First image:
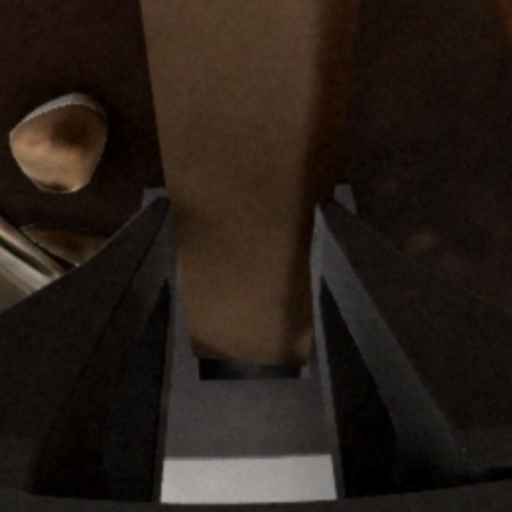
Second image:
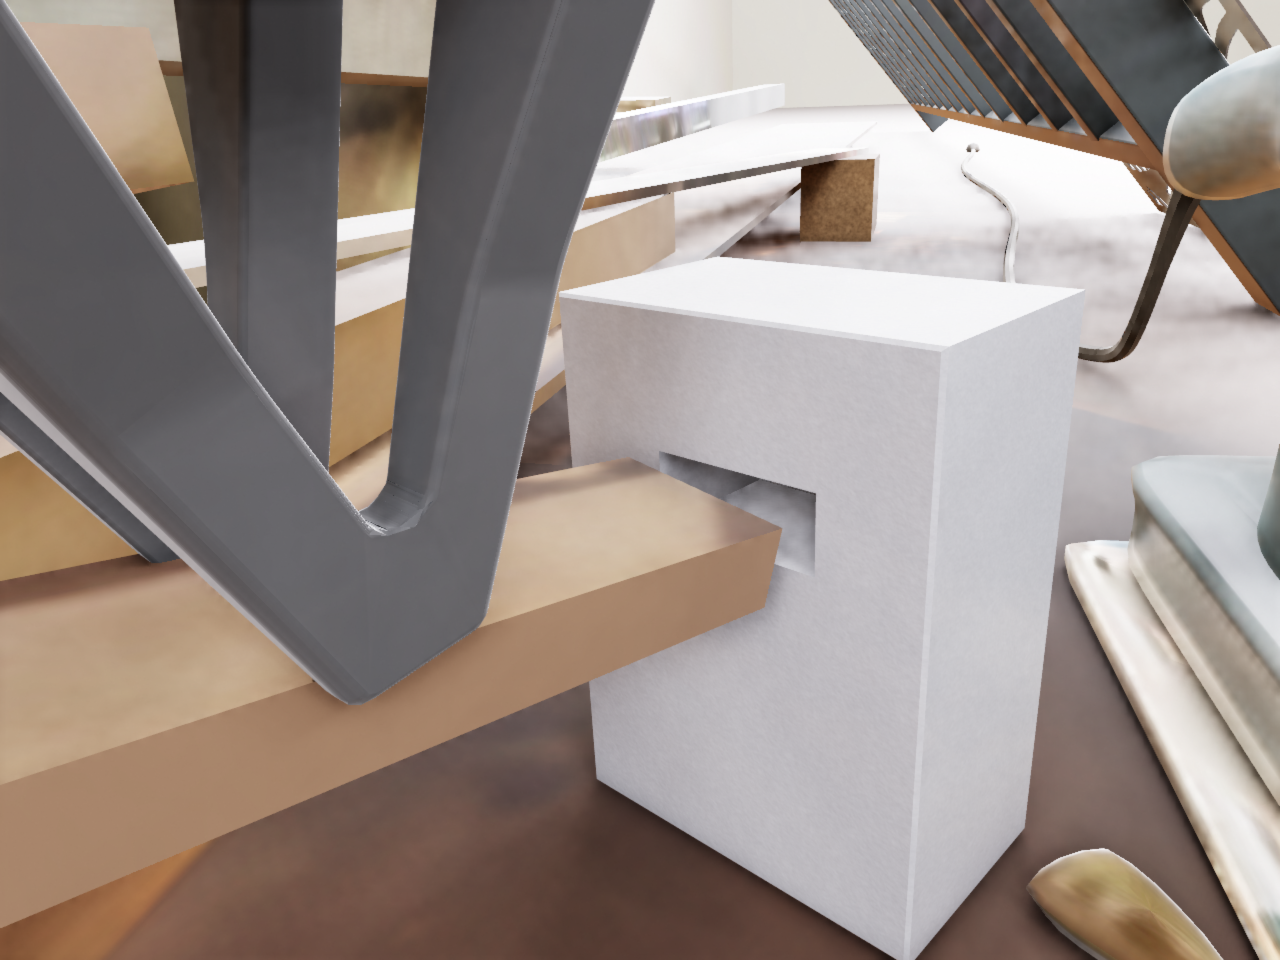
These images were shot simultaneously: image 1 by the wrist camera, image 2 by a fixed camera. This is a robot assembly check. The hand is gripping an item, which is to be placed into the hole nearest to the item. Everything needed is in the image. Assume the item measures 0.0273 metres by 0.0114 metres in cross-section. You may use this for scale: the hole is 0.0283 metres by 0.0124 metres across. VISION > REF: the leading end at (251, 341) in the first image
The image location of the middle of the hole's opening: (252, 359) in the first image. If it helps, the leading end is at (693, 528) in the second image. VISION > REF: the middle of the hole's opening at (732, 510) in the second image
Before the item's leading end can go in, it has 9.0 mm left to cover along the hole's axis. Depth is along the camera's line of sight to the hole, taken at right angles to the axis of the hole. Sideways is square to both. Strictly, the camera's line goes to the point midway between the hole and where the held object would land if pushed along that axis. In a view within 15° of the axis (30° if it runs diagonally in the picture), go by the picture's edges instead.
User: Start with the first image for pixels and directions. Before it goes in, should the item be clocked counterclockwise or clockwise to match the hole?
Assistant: counterclockwise

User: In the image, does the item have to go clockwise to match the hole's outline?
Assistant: No.

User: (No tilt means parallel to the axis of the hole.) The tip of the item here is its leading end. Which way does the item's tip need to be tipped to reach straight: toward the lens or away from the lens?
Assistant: Toward the lens, by 9°.

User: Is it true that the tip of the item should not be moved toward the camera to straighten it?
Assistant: No

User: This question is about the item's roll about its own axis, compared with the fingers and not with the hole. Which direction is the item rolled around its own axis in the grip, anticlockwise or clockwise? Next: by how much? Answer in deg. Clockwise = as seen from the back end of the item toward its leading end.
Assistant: clockwise, 7°

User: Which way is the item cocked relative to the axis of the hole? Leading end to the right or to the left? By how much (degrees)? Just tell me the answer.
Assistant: right, 1°

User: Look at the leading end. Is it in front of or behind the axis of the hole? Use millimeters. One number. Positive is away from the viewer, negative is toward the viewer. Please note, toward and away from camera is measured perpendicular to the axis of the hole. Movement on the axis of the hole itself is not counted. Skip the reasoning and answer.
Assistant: -1

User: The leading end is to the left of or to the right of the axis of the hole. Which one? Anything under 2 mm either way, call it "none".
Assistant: none

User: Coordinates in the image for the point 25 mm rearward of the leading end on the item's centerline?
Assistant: (252, 292)

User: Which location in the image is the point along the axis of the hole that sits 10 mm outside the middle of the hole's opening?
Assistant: (253, 337)

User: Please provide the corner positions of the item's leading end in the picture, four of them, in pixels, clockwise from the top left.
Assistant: (199, 316), (309, 325), (306, 366), (193, 357)

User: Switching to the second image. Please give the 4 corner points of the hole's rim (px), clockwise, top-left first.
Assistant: (658, 450), (816, 493), (814, 577), (662, 525)

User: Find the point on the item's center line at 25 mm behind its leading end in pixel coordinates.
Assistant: (559, 568)

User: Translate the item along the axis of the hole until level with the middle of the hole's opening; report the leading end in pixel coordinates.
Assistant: (734, 508)

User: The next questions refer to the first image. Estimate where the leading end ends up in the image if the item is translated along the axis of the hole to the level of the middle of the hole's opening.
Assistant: (251, 360)

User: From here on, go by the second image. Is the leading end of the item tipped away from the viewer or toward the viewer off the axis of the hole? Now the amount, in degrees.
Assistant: away, 6°

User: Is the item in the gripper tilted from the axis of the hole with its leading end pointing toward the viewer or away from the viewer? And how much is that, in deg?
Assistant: away, 6°
